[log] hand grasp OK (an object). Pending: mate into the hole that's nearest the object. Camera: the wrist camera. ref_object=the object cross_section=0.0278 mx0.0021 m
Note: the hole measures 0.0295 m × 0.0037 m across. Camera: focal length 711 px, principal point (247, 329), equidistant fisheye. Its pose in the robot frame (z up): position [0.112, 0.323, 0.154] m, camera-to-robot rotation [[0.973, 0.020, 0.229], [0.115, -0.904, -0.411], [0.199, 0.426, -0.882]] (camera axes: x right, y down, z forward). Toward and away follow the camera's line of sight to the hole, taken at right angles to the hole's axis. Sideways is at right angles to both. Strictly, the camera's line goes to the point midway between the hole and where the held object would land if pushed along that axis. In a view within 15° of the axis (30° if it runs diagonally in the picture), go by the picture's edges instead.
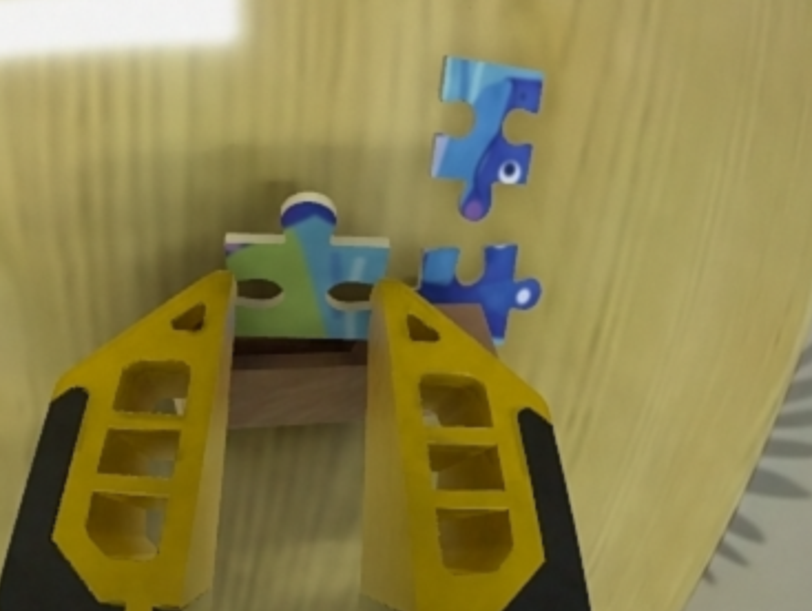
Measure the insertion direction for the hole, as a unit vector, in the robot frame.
[0.03, -0.83, -0.56]
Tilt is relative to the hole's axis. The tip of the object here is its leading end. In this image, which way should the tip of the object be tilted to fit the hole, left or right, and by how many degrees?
Left, 11.8 degrees
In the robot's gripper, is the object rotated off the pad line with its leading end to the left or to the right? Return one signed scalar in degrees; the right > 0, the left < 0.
+1.6
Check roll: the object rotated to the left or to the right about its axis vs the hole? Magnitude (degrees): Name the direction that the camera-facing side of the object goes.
11.2 degrees left
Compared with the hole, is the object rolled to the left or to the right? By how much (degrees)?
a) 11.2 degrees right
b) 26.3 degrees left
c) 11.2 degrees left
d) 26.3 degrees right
c
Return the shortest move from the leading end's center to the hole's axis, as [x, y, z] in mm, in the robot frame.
[-0.4, -0.1, 0.1]
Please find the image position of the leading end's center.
(302, 333)
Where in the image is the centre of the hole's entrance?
(295, 345)
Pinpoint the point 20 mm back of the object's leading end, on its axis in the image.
(306, 273)
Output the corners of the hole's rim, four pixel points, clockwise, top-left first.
(224, 340), (359, 336), (363, 351), (226, 356)
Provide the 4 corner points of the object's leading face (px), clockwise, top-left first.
(234, 327), (371, 331), (371, 339), (233, 335)
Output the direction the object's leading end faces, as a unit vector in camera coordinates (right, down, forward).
[0.04, 0.54, 0.84]
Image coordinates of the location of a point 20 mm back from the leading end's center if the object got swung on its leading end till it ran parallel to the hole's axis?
(329, 276)
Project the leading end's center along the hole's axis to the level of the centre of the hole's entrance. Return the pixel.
(297, 345)
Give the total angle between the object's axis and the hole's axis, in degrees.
12.3
